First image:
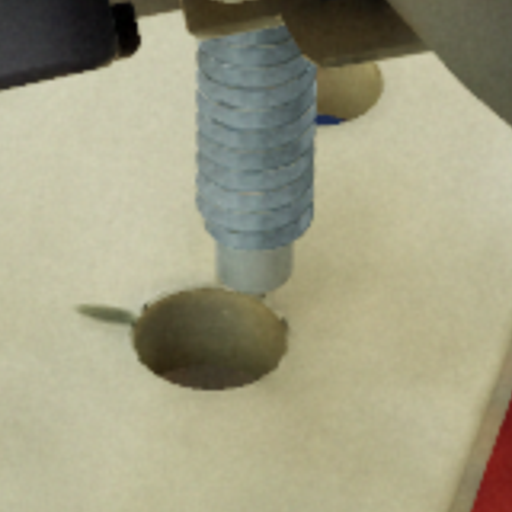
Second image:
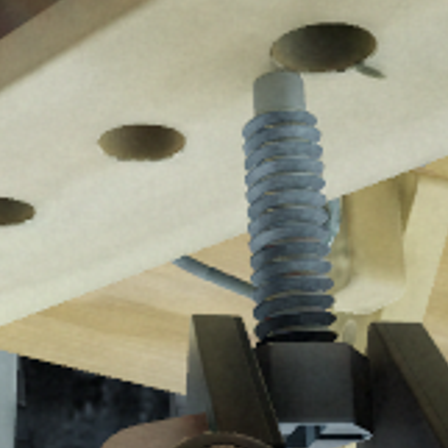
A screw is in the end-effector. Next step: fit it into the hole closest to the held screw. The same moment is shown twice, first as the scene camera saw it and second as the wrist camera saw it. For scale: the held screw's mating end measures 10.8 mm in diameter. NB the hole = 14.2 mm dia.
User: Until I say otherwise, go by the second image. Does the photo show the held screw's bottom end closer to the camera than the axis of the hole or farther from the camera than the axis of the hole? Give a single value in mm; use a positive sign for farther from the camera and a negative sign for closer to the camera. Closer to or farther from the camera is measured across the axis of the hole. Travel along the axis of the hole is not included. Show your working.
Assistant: The second image: leading end at (277, 81), hole at (323, 49)
The first image: leading end at (254, 271), hole at (209, 336)
Let g be the gap along the axis, d the offset away from the second image's camera, and s the offset to the right in the second image
s ≈ -6.7 mm
In the second image it looks 3.8 mm out along the axis: 0.87 g + 0.49 d + 0.01 s = 3.8
In the first image it looks 3.9 mm across the axis (right is positive): -0.57 d - 0.82 s = 3.9
Solving: g = 2.9 mm, d = 2.8 mm
Final answer: 2.8
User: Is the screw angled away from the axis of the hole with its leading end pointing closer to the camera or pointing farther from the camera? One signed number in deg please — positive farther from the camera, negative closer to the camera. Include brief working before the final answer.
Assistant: If it were straight, the screw would be seen about 62° from end-on
It's seen about 63° from end-on
Its tail end leans 63 - 62 = 1° farther from the camera, so its leading end points closer to the camera
Final answer: -1
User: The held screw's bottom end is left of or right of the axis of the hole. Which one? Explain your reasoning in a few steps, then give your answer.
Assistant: Leading end at (277, 81), hole at (323, 49)
Gap along the axis ≈ 2.9 mm
Pushed straight in, it lands at (276, 62)
Its miss has a component of 47.7 px left
Scale that way ≈ 7.13 px/mm
Offset = 47.7 / 7.13 = 6.7 mm
Final answer: left
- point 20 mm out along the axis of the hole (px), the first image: (215, 172)
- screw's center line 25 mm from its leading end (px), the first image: (256, 63)
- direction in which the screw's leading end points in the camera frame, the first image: [0.01, 0.77, 0.64]
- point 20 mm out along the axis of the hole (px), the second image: (332, 179)
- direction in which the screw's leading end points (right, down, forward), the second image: [-0.01, -0.93, 0.37]
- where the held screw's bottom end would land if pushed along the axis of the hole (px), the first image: (253, 295)
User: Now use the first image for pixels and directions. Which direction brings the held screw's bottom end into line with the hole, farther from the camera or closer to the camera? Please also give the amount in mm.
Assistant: closer, 6.1 mm
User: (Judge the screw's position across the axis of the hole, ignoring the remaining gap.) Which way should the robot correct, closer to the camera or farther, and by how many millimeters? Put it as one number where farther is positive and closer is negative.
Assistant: -6.1 mm
